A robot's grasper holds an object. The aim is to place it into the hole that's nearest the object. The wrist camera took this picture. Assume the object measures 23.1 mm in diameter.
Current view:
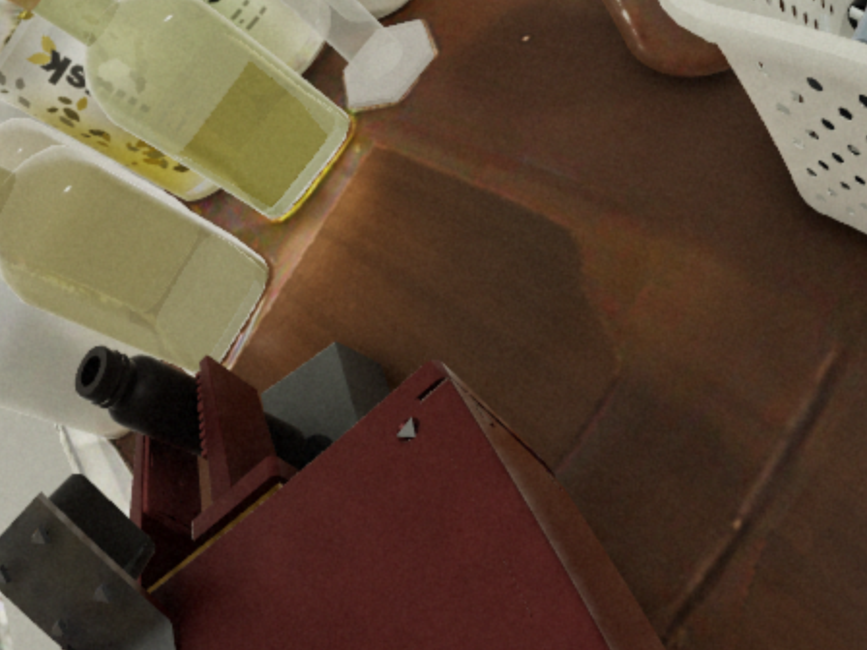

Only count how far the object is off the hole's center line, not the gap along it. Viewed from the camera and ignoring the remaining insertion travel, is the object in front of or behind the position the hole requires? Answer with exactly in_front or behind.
behind
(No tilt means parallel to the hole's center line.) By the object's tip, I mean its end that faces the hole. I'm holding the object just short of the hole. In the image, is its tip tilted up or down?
Down
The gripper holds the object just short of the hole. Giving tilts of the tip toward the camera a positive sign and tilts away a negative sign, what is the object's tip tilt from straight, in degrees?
-2.6°
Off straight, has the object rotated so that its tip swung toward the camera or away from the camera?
Away from the camera
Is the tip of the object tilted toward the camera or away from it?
away
